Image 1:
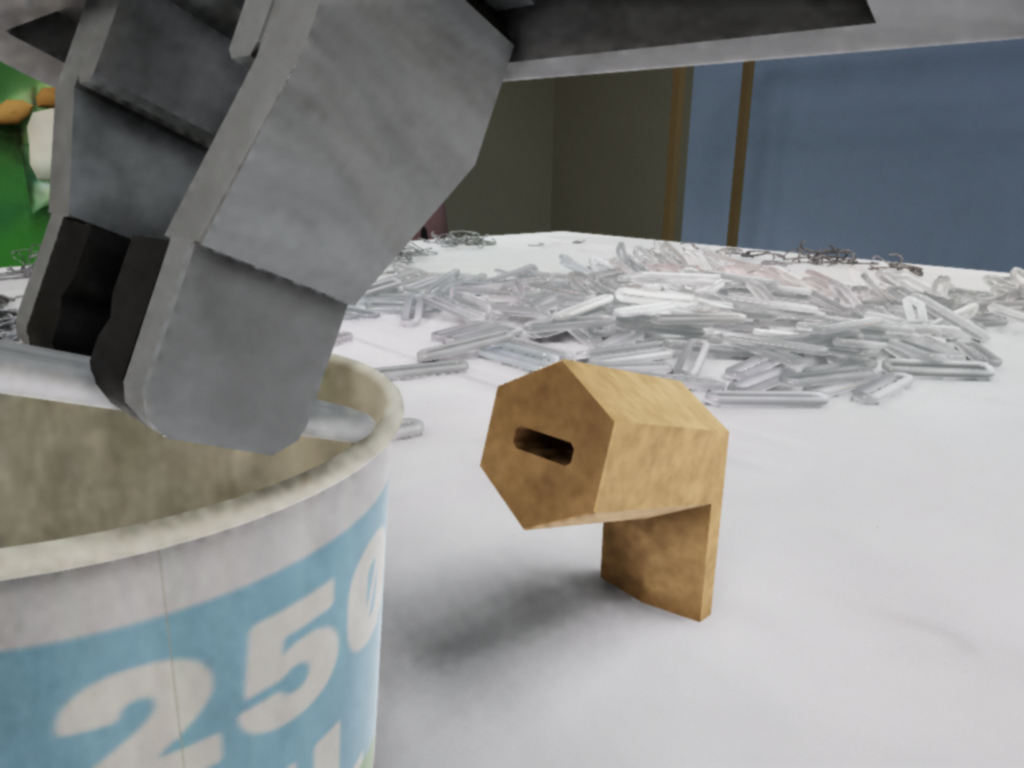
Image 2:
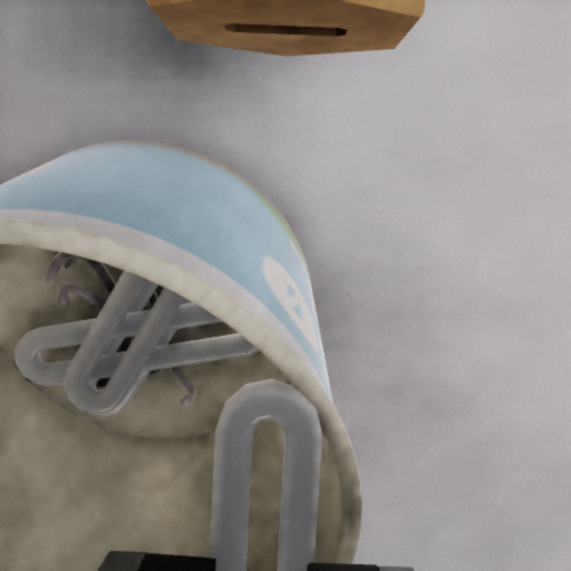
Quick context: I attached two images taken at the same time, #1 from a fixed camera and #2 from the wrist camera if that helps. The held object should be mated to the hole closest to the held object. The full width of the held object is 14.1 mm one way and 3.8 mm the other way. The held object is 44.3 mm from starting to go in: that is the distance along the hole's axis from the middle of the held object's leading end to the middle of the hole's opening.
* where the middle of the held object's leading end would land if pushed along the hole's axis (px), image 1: (544, 435)
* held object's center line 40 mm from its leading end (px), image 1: (78, 377)
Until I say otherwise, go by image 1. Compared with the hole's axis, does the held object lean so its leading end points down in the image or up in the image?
down
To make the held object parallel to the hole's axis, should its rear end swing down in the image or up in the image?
down
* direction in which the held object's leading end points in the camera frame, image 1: [0.64, 0.17, 0.75]
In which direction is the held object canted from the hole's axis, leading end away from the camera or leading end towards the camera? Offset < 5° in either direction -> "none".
none
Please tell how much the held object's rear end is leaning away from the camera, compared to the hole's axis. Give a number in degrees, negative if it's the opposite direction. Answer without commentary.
0
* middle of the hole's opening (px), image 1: (542, 445)
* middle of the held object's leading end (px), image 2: (271, 380)
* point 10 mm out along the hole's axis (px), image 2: (282, 114)
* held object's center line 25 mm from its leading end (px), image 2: (261, 560)
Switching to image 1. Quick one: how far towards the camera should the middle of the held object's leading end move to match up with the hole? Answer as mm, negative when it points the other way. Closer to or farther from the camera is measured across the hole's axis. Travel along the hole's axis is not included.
0
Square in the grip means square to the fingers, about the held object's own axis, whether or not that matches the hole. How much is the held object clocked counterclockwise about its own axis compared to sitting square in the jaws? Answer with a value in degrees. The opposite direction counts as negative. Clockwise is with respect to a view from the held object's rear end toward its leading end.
0
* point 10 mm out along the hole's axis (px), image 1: (509, 444)
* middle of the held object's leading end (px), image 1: (364, 425)
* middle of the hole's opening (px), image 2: (285, 30)
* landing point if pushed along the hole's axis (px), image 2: (285, 26)
